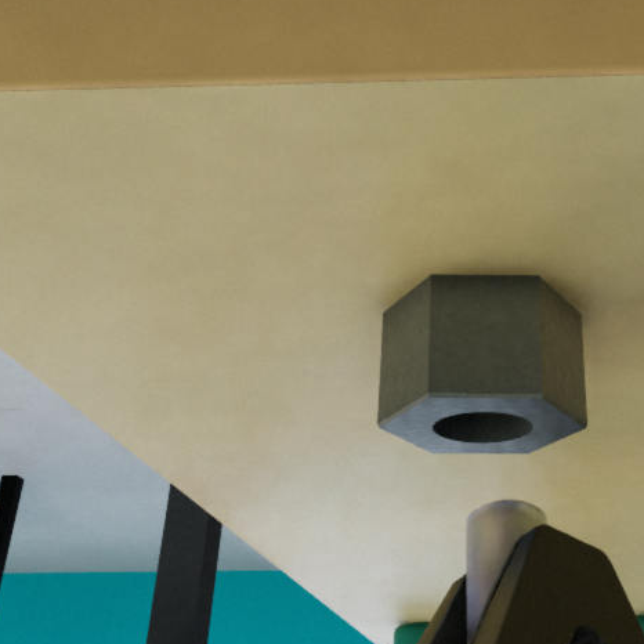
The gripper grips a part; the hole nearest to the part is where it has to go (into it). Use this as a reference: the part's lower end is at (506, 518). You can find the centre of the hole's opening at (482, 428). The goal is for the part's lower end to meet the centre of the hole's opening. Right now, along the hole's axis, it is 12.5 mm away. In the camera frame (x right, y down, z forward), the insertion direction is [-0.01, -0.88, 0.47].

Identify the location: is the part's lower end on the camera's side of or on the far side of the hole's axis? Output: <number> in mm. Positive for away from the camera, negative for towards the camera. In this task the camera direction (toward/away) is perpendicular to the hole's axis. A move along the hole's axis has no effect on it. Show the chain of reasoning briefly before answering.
Leading end at (506, 518), hole at (482, 428)
Gap along the axis ≈ 12.5 mm
Pushed straight in, it lands at (505, 437)
Its miss has a component of 9.2 px away from the camera
Scale that way ≈ 1.99 px/mm
Offset = 9.2 / 1.99 = 4.6 mm
Answer: 4.6
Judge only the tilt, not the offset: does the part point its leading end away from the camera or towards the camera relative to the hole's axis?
away
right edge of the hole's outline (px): (533, 427)
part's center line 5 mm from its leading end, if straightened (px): (506, 553)
